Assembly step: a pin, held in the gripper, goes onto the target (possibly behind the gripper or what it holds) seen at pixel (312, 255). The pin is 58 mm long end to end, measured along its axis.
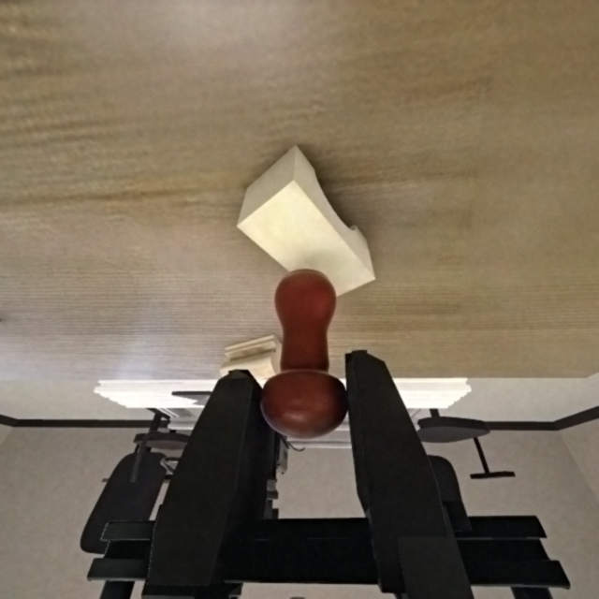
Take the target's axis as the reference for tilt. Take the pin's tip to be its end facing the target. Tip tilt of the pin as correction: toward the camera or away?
As correction, the tip should be tilted 3° away from the camera.
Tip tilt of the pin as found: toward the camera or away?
As found, the tip is tilted 3° toward the camera.
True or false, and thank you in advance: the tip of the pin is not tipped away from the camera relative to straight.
True
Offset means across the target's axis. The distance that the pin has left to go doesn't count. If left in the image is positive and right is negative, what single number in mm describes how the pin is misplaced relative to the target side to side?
+3.2 mm
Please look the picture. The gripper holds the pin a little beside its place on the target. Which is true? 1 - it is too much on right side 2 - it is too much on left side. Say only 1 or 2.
2
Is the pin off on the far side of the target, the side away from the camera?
Yes
